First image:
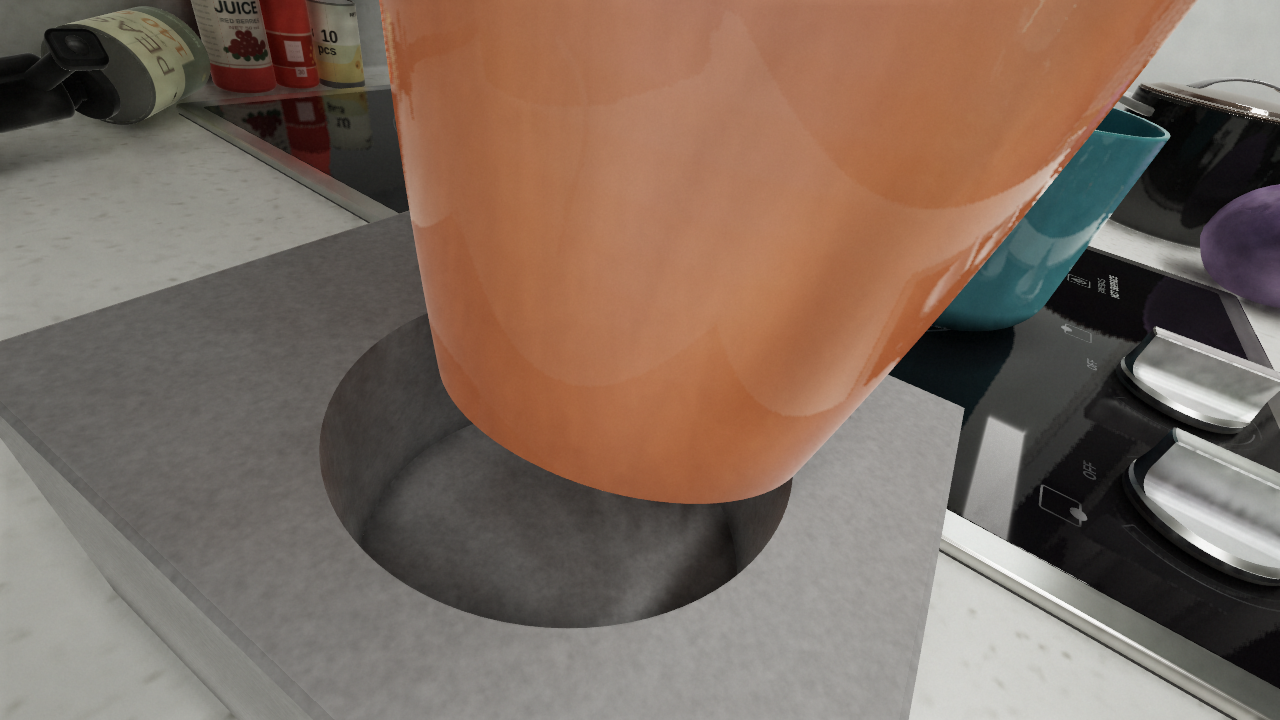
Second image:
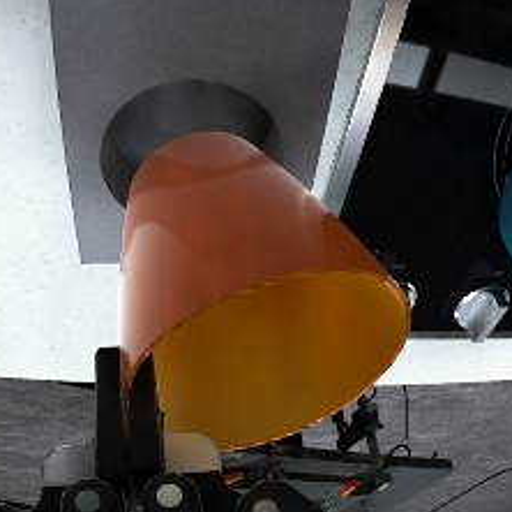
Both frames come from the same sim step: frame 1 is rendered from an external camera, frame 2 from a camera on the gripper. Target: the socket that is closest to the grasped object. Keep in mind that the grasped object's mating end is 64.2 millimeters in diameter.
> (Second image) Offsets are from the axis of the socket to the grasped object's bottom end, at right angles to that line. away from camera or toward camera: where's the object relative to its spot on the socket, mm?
away from camera, 7.2 mm

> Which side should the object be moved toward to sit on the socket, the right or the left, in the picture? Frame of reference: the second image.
left

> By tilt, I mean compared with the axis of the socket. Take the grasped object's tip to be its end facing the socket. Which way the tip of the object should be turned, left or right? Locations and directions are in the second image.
It should be turned to the right.
